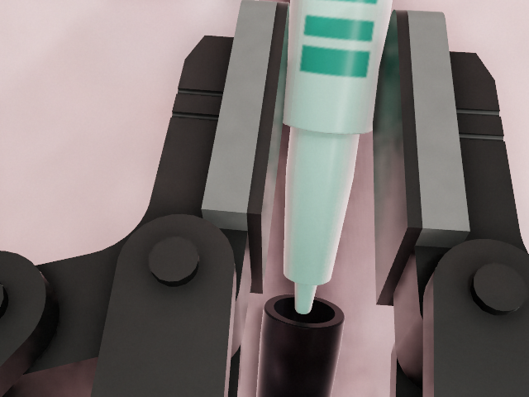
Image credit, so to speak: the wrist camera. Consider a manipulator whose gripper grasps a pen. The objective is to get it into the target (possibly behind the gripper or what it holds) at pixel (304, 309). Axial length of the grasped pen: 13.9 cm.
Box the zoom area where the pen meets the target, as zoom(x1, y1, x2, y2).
zoom(190, 150, 400, 360)
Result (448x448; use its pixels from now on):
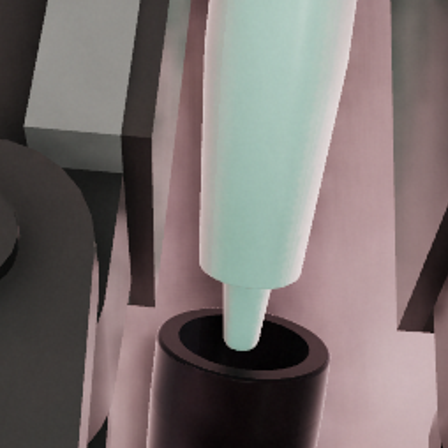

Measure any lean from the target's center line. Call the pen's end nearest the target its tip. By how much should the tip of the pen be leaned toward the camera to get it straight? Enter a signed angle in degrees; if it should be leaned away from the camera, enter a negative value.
5°

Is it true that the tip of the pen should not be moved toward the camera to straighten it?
No

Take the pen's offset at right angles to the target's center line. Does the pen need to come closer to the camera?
No.

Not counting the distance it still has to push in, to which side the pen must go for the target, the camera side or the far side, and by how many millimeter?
To the far side, 3.0 mm.
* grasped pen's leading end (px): (239, 346)
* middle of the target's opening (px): (243, 341)
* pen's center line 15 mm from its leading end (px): (258, 193)
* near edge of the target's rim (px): (240, 369)
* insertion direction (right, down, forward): [-0.11, 0.97, 0.23]
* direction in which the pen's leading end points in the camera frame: [-0.09, 0.94, 0.32]
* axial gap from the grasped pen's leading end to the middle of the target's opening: 0.8 mm
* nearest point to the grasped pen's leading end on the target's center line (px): (244, 333)
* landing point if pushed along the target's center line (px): (238, 354)
